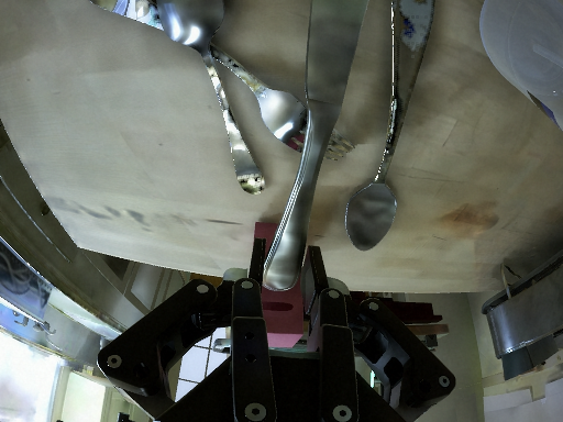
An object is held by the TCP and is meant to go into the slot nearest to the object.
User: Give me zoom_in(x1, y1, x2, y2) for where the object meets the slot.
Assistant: zoom_in(190, 180, 360, 350)
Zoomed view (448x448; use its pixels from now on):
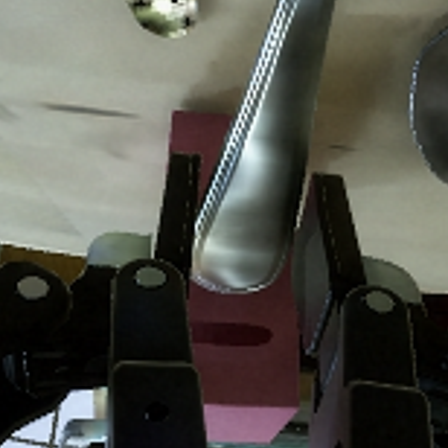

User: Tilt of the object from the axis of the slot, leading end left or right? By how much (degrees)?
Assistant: 0°

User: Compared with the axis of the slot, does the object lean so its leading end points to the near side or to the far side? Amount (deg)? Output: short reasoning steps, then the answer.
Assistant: If it were straight, the object would be seen about 23° from end-on
It's seen about 34° from end-on
Its tail end leans 34 - 23 = 11° to the far side, so its leading end points to the near side
=> Near side, 11°

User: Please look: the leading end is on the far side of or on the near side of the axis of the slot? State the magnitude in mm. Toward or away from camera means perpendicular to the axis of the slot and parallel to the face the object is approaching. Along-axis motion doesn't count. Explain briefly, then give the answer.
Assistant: Leading end at (228, 288), slot at (224, 333)
Gap along the axis ≈ 14.9 mm
Pushed straight in, it lands at (222, 309)
Its miss has a component of 23.5 px to the far side
Scale that way ≈ 3.4 px/mm
Offset = 23.5 / 3.4 = 6.9 mm
=> Far side, 6.9 mm
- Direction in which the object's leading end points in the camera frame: [-0.16, 0.76, 0.63]
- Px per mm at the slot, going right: 3.7
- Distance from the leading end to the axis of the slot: 7.3 mm
